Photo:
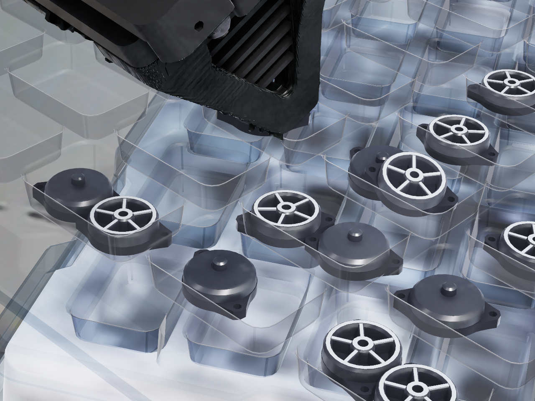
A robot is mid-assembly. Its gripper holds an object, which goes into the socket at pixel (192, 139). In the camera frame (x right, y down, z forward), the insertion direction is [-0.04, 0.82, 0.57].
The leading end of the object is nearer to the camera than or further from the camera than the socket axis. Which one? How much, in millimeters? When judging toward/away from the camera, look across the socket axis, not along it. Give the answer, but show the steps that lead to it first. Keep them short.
Lower end at (262, 118), socket at (192, 139)
Gap along the axis ≈ 3.2 mm
Pushed straight in, it lands at (262, 128)
Its miss has a component of 13.2 px further from the camera
Scale that way ≈ 1.87 px/mm
Offset = 13.2 / 1.87 = 7.1 mm
So: 7.1 mm further

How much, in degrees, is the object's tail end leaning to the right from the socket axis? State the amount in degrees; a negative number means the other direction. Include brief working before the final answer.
Lower end at (262, 118)
10 mm back along its center line: (265, 88)
If it were straight, that would be at (264, 88)
The difference has a component of 1.1 px to the right
At about 3.56 px/mm, that's 1.1 / 3.56 = 0.3 mm
Its tail end leans asin(0.3 / 10) = 2° that way, so its lower end points to the left
So: 2

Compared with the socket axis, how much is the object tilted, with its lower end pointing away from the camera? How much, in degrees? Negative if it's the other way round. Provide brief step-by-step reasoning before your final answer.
If it were straight, the object would be seen about 59° from end-on
It's seen about 60° from end-on
Its tail end leans 60 - 59 = 1° further from the camera, so its lower end points nearer to the camera
So: -1

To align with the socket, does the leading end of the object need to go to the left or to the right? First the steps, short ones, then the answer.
Lower end at (262, 118), socket at (192, 139)
Gap along the axis ≈ 3.2 mm
Pushed straight in, it lands at (262, 128)
Its miss has a component of 69.2 px to the right
Scale that way ≈ 3.52 px/mm
Offset = 69.2 / 3.52 = 19.7 mm
So: left
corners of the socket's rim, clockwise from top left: (107, 128), (175, 95), (279, 151), (211, 188)
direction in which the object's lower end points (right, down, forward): [-0.07, 0.83, 0.56]
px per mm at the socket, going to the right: 3.6
